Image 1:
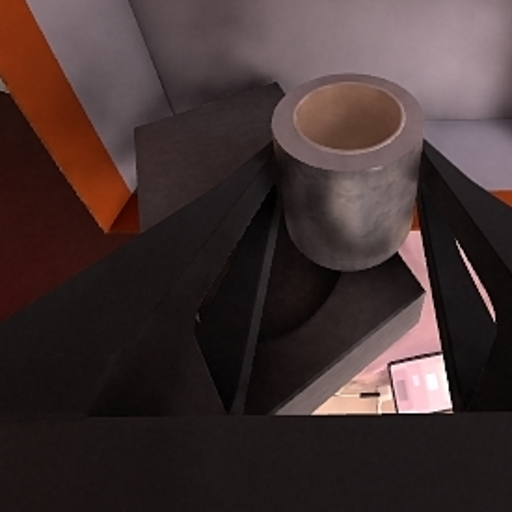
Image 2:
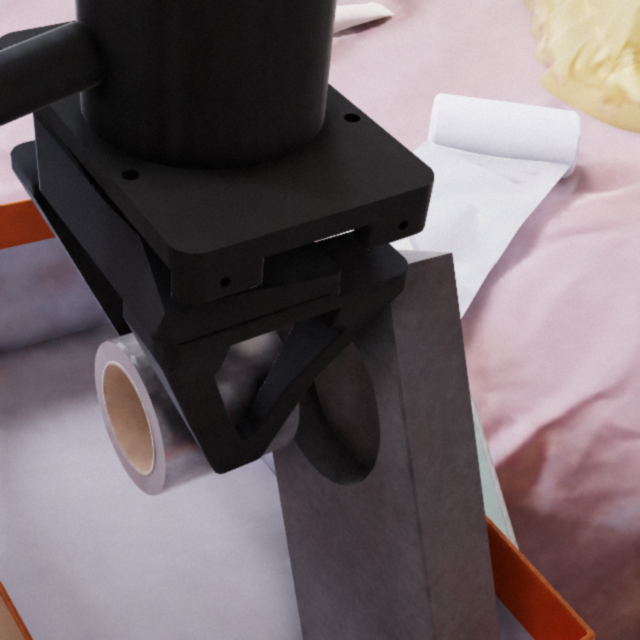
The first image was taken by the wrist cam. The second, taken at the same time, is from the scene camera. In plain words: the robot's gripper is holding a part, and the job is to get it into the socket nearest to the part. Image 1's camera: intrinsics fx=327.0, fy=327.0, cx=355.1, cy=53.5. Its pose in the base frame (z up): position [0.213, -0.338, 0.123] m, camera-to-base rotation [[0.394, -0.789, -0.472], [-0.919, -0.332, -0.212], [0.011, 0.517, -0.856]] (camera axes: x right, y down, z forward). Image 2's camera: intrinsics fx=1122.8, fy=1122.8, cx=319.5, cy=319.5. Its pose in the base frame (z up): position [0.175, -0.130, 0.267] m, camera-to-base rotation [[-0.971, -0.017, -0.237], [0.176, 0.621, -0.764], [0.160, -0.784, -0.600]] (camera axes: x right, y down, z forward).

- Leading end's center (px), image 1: (349, 206)
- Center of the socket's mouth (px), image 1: (269, 246)
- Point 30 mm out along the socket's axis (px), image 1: (255, 188)
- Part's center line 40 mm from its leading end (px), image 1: (348, 119)
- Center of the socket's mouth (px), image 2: (323, 396)
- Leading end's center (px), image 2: (259, 374)
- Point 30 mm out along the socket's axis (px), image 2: (230, 426)
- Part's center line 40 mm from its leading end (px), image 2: (137, 415)
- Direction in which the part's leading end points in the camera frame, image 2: [0.83, -0.27, 0.48]
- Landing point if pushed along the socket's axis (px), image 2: (268, 371)
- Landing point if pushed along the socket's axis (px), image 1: (349, 211)

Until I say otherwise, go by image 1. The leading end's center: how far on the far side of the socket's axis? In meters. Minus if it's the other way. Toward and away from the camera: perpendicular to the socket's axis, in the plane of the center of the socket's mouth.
0.006

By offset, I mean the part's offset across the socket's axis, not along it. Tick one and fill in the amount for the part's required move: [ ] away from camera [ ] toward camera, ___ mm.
Toward camera, 6 mm

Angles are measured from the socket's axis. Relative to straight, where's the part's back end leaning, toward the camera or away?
It's leaning away from the camera.

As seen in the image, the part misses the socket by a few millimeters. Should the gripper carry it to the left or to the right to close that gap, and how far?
To the left, 29 mm
